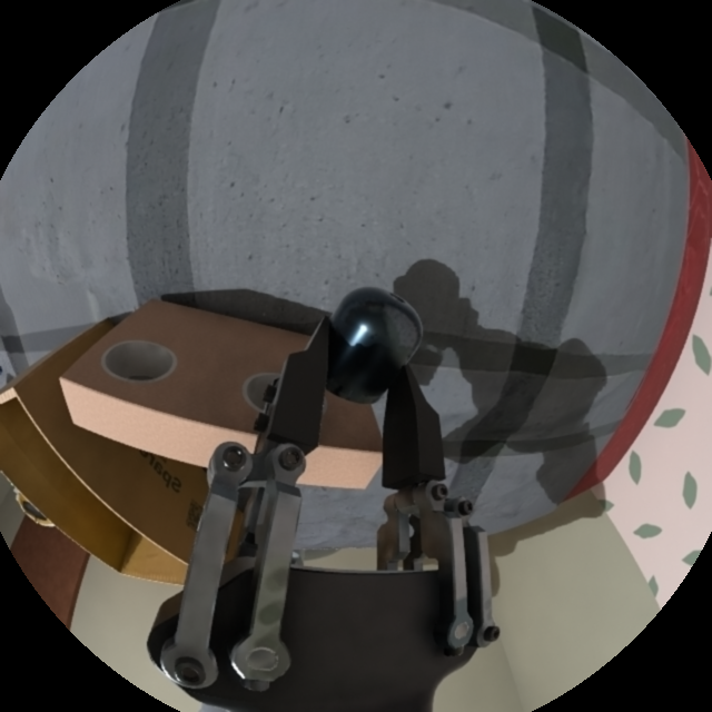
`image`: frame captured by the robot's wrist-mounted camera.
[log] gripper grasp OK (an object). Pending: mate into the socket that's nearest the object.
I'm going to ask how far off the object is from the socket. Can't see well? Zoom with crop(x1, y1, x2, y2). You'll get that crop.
crop(200, 200, 480, 480)
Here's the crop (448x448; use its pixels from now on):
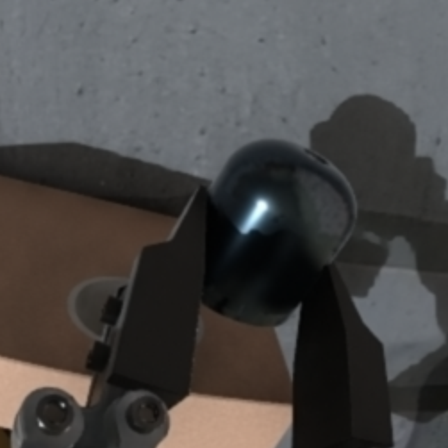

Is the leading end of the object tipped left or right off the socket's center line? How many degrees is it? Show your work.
Leading end at [232, 283]
30 mm back along its center line: [290, 195]
If it were straight, that would be at [271, 185]
The difference has a component of 20.9 px right
At about 4.02 px/mm, that's 20.9 / 4.02 = 5.2 mm
Its back end leans asin(5.2 / 30) = 10° that way, so its leading end points left
Answer: 10° left

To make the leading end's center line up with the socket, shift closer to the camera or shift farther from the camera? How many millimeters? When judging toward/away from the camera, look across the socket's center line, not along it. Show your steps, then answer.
Leading end at [232, 283], socket at [136, 312]
Gap along the axis ≈ 21.7 mm
Pushed straight in, it lands at [209, 341]
Its miss has a component of 4.0 px closer to the camera
Scale that way ≈ 2.04 px/mm
Offset = 4.0 / 2.04 = 2.0 mm
Answer: 2.0 mm farther
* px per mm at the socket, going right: 3.3
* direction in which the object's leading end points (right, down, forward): [-0.50, 0.76, 0.43]
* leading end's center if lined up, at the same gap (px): [153, 252]
